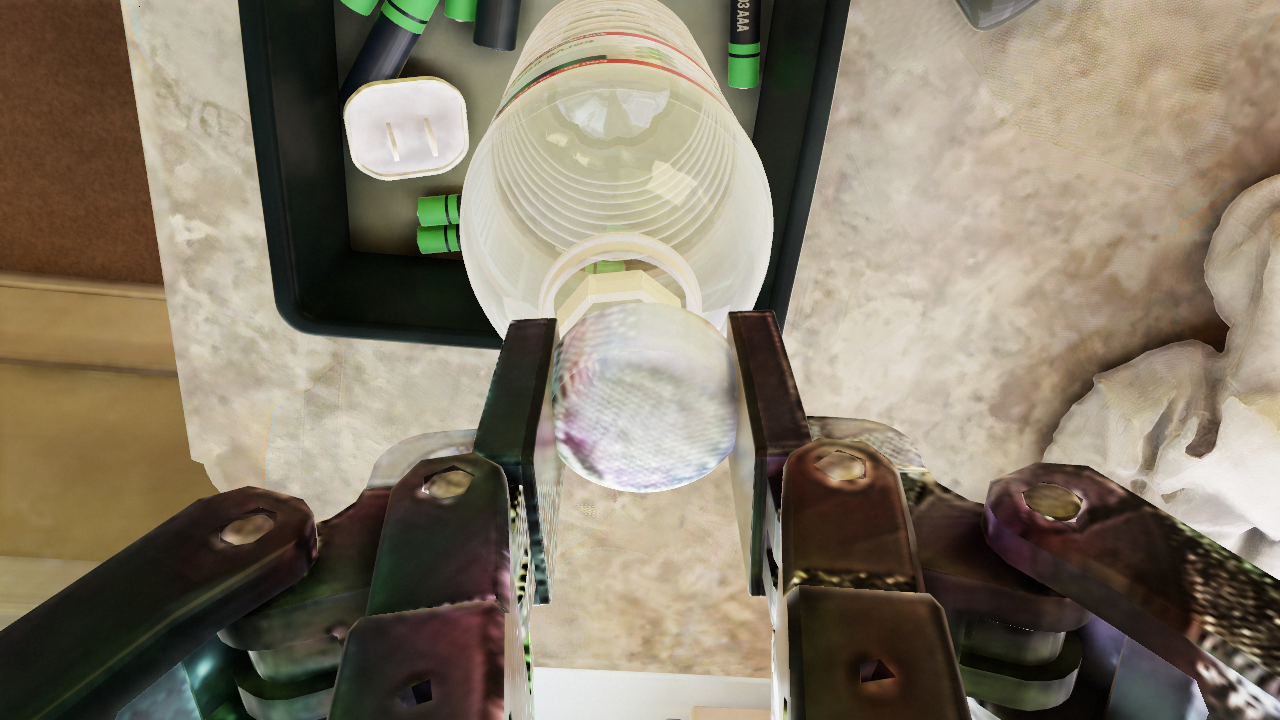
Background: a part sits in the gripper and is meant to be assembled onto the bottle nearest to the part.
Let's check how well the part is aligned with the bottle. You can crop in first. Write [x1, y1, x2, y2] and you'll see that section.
[460, 160, 810, 510]
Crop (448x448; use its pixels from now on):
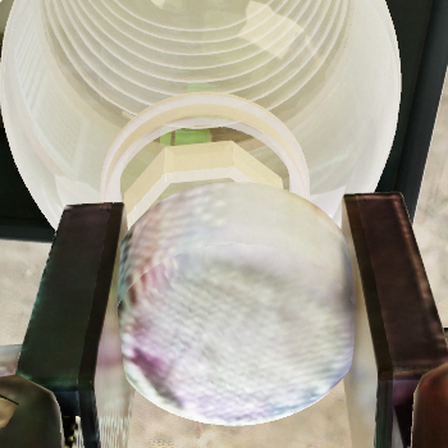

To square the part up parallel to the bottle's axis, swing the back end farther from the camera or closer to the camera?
closer

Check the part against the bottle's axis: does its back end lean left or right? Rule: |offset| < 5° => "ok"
ok

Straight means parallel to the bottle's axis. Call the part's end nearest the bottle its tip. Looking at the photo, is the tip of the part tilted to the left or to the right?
To the right.

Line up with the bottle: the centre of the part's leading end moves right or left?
left

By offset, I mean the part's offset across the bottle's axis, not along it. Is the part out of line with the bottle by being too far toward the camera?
Yes

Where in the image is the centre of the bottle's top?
[207, 243]

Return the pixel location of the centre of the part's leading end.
[234, 279]

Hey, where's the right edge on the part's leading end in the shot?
[355, 274]

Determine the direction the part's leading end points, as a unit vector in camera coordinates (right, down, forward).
[-0.01, -0.63, 0.78]

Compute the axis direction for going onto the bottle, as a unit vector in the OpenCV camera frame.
[-0.04, -0.49, 0.87]

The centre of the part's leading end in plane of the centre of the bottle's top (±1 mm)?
no

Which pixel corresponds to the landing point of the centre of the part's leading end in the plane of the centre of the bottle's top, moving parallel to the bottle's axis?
[229, 218]

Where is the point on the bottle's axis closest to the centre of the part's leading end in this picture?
[209, 306]

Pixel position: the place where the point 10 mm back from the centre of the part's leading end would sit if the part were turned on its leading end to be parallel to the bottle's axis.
[238, 328]
